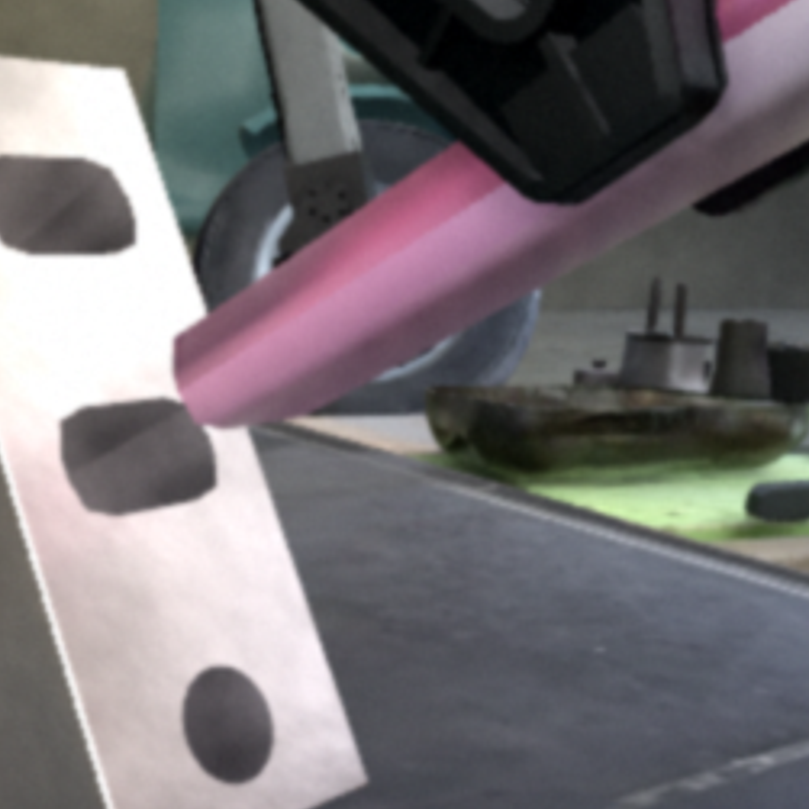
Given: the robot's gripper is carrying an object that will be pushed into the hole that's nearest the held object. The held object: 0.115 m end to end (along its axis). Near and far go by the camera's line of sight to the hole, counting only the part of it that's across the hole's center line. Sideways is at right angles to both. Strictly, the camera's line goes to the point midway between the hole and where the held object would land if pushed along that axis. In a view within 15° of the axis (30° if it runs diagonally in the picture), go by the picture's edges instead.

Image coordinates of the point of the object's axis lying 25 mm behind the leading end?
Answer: (416, 274)
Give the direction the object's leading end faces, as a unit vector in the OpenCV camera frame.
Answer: [-0.58, 0.33, 0.75]
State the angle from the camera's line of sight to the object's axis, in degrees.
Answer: 44°
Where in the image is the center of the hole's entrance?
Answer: (141, 454)
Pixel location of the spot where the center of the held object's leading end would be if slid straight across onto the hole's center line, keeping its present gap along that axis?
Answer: (243, 396)
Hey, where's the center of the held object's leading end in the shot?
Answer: (249, 373)
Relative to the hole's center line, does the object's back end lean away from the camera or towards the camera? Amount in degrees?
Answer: towards, 4°
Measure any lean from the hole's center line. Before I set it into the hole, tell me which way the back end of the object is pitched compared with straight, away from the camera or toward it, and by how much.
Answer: Toward the camera by 4°
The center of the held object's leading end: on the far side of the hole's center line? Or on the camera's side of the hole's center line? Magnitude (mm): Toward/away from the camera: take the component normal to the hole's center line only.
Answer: far side, 2.6 mm
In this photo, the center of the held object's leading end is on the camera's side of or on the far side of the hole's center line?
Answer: far side
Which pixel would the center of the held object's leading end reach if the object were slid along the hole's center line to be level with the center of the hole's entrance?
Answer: (148, 432)
